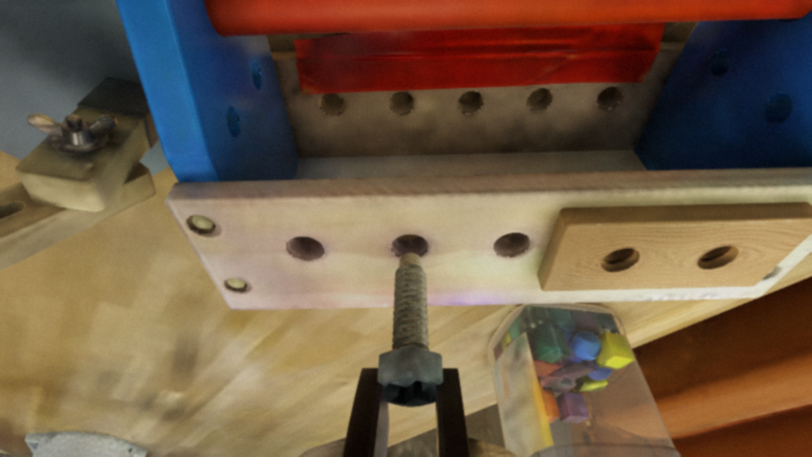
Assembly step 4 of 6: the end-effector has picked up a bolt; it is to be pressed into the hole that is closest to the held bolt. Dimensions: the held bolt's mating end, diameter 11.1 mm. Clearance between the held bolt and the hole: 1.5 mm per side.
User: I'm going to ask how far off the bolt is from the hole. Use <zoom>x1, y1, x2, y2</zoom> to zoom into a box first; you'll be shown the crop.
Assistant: <zoom>350, 220, 520, 390</zoom>
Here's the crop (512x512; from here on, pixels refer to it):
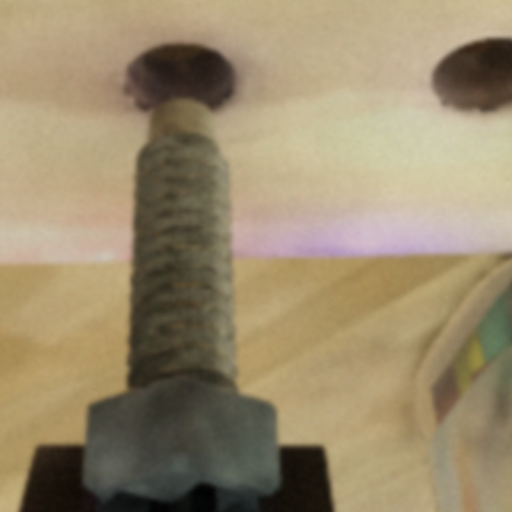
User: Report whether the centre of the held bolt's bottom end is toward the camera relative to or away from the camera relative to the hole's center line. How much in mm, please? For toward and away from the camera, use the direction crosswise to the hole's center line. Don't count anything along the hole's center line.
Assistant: toward, 2 mm
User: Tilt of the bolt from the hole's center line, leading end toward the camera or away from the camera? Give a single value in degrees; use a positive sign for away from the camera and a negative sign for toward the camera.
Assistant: +4.0
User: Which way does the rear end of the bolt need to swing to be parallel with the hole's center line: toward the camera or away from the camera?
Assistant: away
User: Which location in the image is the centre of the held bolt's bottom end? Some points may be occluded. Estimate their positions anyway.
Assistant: [182, 119]
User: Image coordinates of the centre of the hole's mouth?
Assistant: [179, 81]
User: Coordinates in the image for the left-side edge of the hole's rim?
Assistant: [124, 83]
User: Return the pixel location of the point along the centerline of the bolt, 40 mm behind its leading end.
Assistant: [181, 413]
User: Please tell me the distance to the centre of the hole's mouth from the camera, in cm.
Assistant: 15.5 cm
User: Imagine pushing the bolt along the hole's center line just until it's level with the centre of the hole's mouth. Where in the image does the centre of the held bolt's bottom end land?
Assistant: [180, 74]
